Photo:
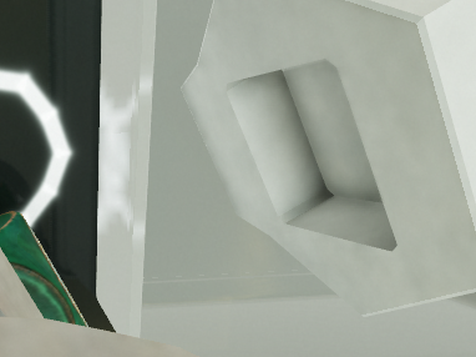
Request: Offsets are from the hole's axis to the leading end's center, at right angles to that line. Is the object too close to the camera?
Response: No.

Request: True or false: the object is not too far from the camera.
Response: False

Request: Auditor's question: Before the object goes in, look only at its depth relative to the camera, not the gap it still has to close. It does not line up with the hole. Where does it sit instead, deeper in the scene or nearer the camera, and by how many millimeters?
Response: Deeper in the scene, 5.8 mm

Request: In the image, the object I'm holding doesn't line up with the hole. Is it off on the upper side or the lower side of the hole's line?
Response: upper

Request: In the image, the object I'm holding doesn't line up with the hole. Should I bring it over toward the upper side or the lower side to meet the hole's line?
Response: lower
